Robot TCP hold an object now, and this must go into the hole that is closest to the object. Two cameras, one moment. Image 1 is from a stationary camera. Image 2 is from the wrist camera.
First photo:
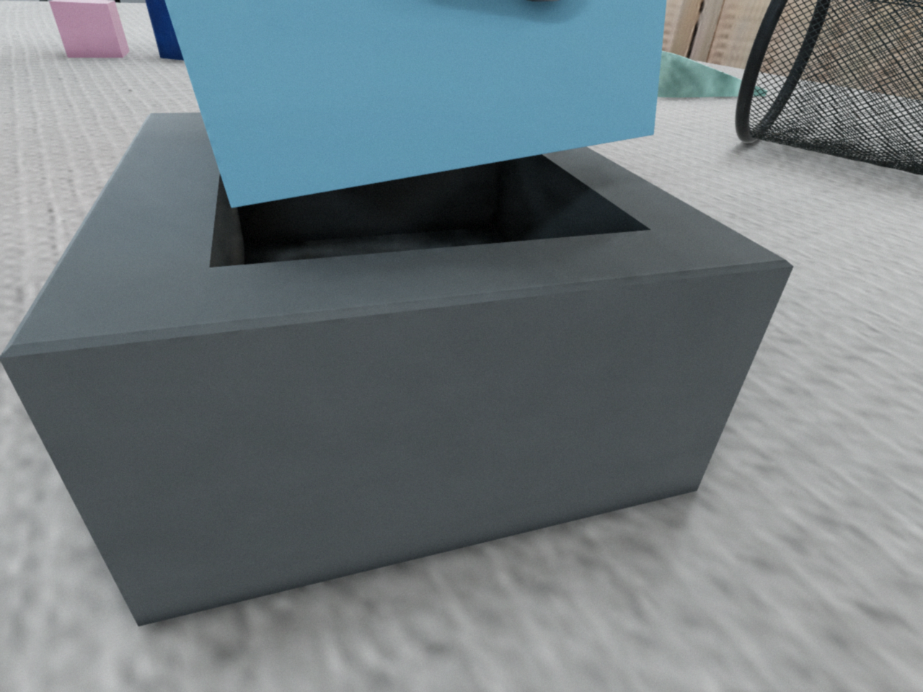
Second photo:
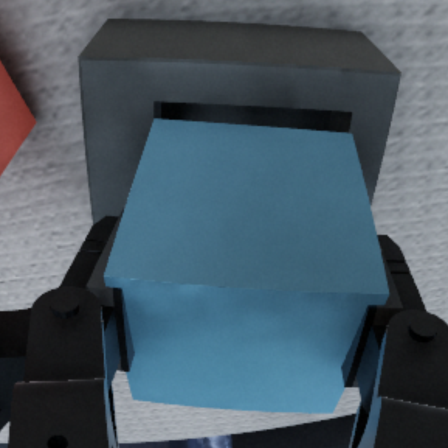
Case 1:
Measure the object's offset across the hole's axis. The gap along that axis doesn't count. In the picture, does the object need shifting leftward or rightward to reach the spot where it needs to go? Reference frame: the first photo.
It needs shifting leftward.
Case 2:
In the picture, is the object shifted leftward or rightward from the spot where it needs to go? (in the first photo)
It's shifted rightward.
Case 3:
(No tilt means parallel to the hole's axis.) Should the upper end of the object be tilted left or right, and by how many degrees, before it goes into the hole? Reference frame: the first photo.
Right, 8 degrees
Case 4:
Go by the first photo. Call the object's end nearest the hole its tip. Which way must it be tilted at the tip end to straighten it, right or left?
left
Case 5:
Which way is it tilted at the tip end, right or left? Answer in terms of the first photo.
right
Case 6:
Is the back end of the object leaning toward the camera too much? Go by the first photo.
No
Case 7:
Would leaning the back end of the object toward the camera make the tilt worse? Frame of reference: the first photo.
No
